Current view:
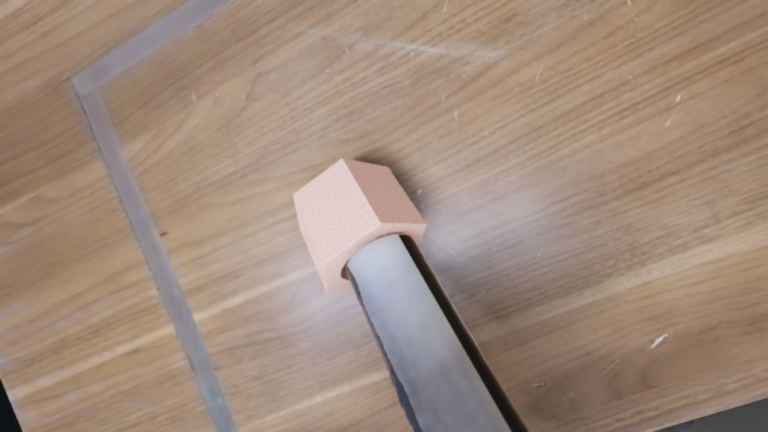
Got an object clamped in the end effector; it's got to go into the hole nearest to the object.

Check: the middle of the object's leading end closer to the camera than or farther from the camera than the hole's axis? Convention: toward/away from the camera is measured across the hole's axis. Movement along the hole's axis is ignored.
closer

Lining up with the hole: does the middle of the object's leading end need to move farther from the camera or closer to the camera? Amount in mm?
farther, 7 mm

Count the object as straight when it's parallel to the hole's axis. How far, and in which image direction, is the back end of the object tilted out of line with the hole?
1.5° to the left

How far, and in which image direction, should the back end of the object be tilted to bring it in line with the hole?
1.5° to the right

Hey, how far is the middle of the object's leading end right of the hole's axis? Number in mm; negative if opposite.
4

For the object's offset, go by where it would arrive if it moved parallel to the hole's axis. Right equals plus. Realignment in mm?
-4 mm

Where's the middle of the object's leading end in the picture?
[379, 254]

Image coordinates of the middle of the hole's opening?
[376, 259]

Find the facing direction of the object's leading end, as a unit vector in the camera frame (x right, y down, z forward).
[-0.42, -0.75, 0.51]

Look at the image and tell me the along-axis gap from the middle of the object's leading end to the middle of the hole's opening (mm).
2 mm

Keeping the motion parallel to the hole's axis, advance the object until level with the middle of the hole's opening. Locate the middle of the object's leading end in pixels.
[378, 252]
